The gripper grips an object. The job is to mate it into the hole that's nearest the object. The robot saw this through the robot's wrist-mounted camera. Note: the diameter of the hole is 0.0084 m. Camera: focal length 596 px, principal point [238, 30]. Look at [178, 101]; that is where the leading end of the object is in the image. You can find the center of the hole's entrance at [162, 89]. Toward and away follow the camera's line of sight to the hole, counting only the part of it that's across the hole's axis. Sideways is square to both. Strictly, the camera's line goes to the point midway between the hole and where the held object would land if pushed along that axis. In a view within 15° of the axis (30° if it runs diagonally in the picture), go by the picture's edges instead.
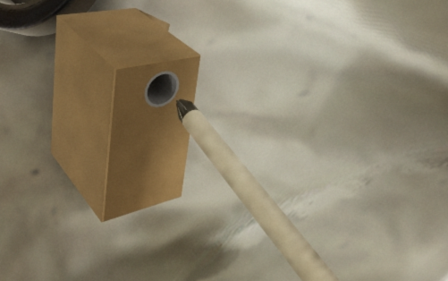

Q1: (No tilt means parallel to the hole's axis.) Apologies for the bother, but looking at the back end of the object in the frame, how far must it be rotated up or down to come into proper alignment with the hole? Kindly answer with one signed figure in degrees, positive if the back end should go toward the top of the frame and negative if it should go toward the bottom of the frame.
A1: +7°
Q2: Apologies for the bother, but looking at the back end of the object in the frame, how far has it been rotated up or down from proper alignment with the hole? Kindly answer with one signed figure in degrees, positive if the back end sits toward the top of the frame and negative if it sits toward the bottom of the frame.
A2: -7°
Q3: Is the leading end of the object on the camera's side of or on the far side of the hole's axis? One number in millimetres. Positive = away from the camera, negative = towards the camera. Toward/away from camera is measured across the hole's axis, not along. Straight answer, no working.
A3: -5.6
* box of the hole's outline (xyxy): [147, 73, 176, 104]
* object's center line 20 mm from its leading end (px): [220, 155]
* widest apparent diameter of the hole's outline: 34 px
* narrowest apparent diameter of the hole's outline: 25 px
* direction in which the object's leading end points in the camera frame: [-0.51, -0.46, 0.73]
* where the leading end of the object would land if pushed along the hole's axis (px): [149, 77]
